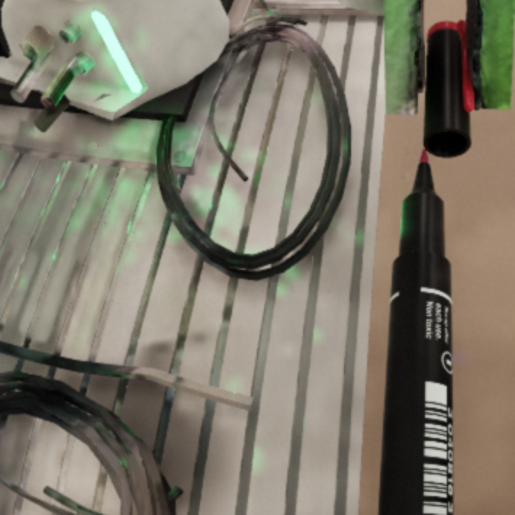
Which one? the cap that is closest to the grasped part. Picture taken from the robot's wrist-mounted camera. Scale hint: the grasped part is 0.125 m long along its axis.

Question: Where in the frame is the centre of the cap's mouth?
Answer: (447, 143)
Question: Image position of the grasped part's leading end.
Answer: (424, 150)
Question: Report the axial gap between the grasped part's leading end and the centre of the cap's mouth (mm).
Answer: 2.2
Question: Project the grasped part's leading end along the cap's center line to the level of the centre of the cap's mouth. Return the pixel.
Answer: (424, 142)
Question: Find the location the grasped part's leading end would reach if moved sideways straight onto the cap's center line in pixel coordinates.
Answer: (447, 151)
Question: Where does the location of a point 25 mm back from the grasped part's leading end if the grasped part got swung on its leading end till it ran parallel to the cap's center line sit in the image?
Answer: (421, 249)
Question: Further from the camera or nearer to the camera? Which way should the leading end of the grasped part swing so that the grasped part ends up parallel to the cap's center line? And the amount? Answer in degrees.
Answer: 7° nearer
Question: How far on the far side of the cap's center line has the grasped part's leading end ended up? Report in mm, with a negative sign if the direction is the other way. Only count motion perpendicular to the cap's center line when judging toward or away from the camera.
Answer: -0.4
